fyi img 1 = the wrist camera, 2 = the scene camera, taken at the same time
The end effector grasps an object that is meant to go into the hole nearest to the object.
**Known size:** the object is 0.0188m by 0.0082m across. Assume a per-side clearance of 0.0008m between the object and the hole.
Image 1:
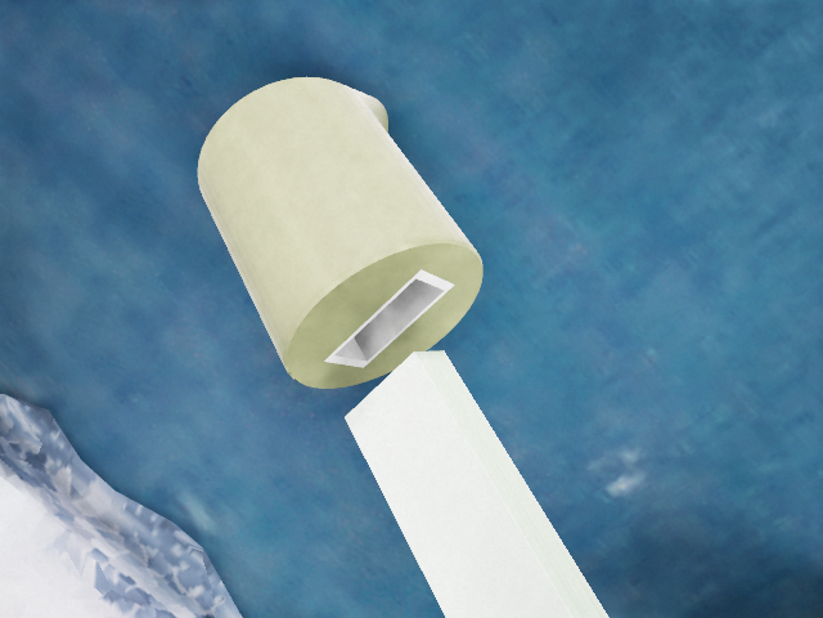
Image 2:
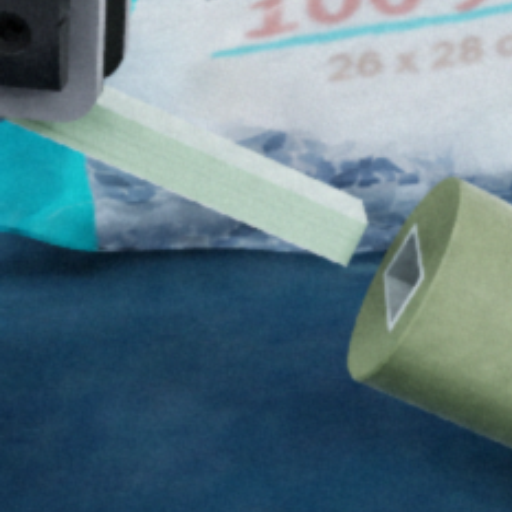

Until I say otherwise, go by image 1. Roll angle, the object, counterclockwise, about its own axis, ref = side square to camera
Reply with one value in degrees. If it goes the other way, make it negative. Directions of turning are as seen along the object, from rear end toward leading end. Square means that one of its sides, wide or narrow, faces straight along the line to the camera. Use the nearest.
36

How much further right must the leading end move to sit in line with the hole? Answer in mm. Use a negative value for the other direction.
4.9

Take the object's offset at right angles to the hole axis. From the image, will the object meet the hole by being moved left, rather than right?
No

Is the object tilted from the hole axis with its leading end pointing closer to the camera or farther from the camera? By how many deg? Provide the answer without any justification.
closer, 3°

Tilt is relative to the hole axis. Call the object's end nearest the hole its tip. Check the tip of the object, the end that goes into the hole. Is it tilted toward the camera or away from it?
Toward the camera

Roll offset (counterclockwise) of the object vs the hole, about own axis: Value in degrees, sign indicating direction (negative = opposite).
9

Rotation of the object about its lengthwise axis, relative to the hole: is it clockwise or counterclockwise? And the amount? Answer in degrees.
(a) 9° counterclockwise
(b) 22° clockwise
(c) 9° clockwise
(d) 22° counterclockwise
a
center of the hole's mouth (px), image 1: [389, 322]
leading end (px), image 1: [393, 384]
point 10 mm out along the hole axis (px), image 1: [417, 367]
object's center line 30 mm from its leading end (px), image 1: [487, 552]
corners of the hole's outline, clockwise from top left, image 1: [334, 355], [415, 278], [444, 290], [367, 361]
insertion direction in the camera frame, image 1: [-0.48, -0.74, 0.46]
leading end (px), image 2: [354, 232]
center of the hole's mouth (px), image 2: [402, 275]
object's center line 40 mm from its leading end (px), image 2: [128, 132]
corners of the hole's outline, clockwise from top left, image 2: [413, 230], [420, 276], [391, 323], [386, 274]
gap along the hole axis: 10.3 mm
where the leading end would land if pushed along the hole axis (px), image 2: [406, 257]
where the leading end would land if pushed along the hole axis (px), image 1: [366, 337]
